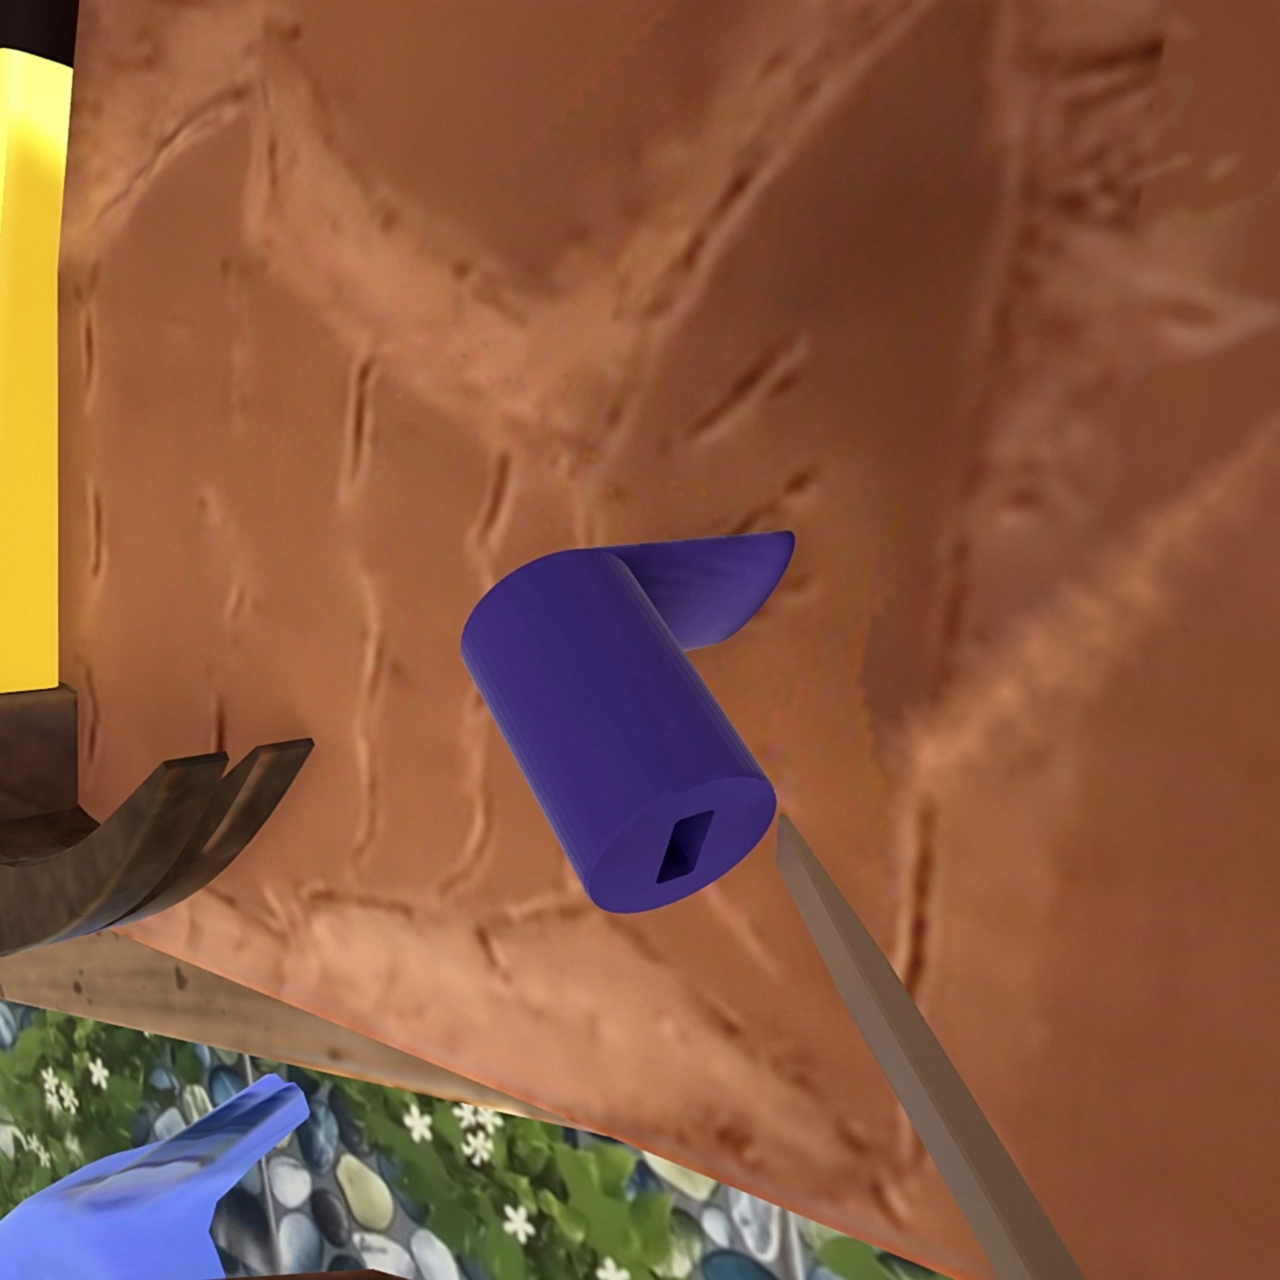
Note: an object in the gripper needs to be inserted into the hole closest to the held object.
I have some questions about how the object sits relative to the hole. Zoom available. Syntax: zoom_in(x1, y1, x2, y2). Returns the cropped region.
zoom_in(490, 670, 1050, 1230)
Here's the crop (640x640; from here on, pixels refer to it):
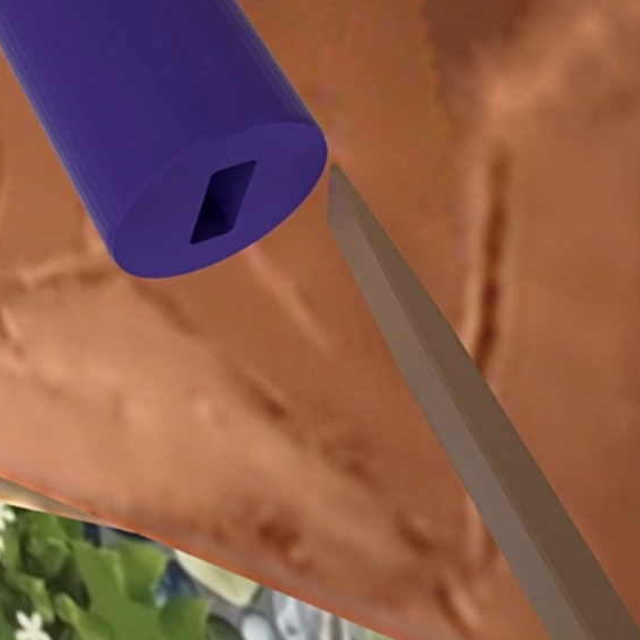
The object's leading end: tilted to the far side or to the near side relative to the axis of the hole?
Far side
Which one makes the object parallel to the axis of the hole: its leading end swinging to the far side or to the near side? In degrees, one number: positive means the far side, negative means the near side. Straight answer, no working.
-4.4
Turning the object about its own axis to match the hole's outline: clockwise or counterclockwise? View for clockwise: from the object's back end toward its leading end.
Clockwise
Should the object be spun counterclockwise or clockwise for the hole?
Clockwise
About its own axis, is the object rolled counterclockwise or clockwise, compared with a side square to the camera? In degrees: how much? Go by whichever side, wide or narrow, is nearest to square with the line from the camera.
17.9 deg clockwise
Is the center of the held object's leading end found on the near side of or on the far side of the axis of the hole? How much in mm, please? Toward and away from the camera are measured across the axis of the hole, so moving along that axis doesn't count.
3.0 mm to the far side
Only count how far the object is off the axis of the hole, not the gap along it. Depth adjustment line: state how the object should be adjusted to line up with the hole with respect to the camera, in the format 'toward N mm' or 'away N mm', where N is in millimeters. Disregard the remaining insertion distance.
toward 3.0 mm
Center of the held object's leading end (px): [332, 193]
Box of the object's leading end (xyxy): [325, 160, 339, 225]
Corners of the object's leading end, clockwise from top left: [328, 165], [339, 160], [335, 221], [325, 225]
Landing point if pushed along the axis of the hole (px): [314, 166]
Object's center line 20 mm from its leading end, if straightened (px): [483, 426]
